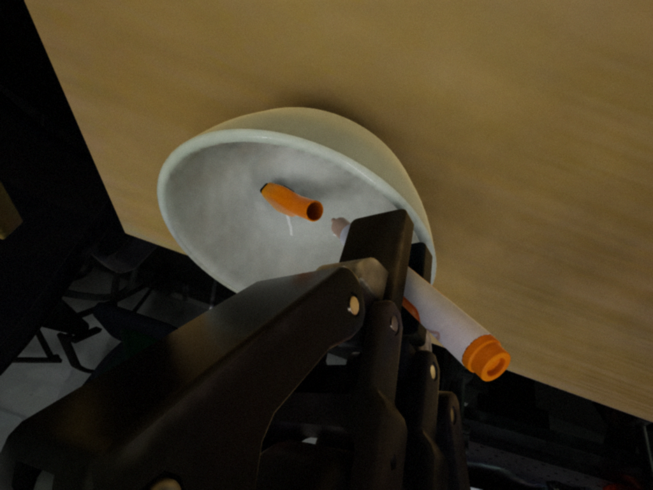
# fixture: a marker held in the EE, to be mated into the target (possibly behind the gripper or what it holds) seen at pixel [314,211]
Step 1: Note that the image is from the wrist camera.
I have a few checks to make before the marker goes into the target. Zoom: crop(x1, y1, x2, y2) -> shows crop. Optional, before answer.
crop(290, 160, 390, 260)
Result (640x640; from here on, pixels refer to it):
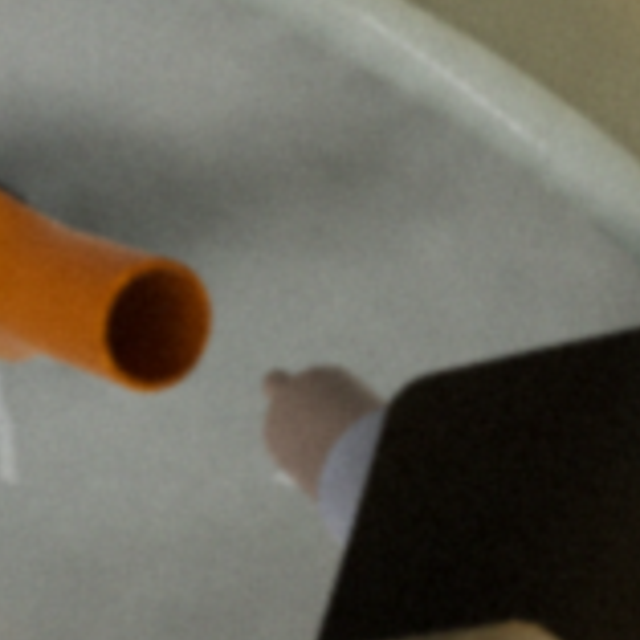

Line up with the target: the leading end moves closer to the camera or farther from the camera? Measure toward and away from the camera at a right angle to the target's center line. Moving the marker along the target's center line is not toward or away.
farther

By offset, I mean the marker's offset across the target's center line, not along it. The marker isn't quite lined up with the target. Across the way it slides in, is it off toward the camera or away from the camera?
toward

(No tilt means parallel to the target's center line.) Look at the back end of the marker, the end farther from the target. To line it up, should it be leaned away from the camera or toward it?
Away

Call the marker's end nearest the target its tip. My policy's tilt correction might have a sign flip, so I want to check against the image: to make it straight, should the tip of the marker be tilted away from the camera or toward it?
The tip should be tilted toward the camera.

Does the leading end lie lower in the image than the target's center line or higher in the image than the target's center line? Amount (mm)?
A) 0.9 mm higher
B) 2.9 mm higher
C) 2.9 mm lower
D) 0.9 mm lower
D

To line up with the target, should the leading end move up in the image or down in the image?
up

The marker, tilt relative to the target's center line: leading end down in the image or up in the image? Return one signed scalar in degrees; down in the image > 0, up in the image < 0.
-13

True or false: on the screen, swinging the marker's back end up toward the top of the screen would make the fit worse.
False

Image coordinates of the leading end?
(272, 379)

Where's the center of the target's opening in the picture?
(156, 326)

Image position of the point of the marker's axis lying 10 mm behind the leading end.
(334, 437)

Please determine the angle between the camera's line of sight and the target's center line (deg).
33°

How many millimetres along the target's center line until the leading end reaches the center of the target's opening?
20.1 mm

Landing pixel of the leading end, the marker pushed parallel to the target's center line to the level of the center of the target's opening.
(123, 327)

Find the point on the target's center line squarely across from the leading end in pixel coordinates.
(306, 377)

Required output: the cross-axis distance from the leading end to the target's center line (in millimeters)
2.9 mm
